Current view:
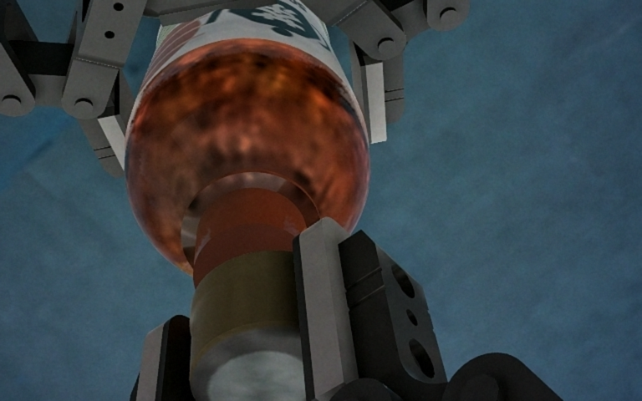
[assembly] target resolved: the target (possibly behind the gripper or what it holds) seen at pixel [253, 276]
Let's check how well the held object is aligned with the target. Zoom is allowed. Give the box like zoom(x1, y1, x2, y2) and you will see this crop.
zoom(160, 110, 450, 400)
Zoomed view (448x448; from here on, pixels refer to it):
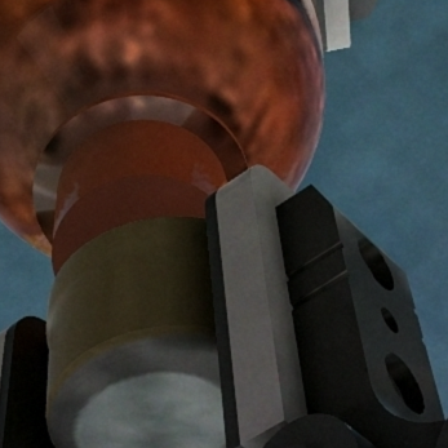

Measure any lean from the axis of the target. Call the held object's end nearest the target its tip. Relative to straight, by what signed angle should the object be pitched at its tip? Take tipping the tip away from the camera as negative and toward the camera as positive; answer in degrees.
-11.9°

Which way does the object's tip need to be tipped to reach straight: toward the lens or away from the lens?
Away from the lens, by 11.9°.

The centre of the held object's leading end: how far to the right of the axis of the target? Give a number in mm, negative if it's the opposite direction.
3.3

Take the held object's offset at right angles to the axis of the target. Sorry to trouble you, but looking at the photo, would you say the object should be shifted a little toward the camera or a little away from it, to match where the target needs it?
away

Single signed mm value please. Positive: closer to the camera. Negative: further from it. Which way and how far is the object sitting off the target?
1.7

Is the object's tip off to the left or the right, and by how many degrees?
The right, 1.9°

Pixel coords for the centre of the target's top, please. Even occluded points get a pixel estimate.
(145, 256)

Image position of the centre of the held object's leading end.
(174, 308)

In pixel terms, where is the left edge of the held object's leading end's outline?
(48, 314)

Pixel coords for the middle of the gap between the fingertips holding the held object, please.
(168, 331)

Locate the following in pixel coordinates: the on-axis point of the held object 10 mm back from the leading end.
(176, 370)

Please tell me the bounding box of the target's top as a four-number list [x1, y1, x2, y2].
[51, 174, 237, 332]

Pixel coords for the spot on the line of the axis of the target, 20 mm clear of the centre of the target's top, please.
(149, 345)

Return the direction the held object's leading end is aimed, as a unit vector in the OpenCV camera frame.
[-0.07, -0.62, 0.78]

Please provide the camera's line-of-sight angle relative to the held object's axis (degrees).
46.4°

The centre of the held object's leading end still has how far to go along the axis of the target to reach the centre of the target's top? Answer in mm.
15.1 mm

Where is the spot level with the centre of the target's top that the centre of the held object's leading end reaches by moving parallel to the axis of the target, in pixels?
(169, 244)

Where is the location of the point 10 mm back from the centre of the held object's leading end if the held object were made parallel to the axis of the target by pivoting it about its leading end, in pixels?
(178, 357)
